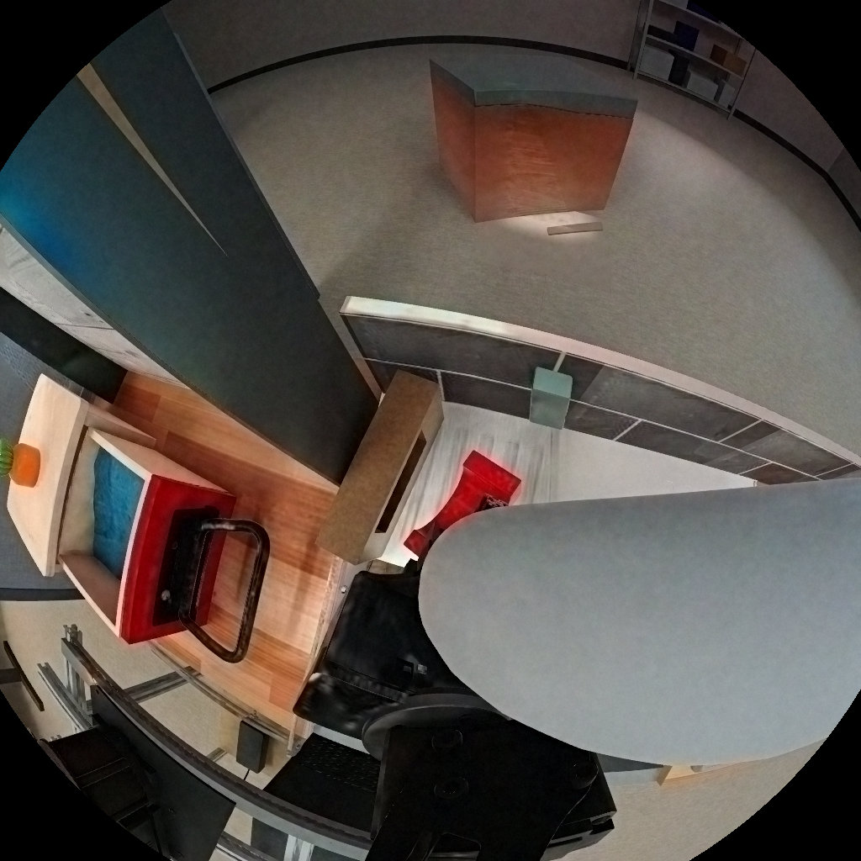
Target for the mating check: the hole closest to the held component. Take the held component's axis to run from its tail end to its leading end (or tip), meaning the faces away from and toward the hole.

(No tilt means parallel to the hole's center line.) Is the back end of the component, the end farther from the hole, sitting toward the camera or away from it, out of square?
Toward the camera

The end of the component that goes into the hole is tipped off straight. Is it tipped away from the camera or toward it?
away

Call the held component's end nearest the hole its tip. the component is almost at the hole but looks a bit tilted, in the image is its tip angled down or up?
its tip is angled up.
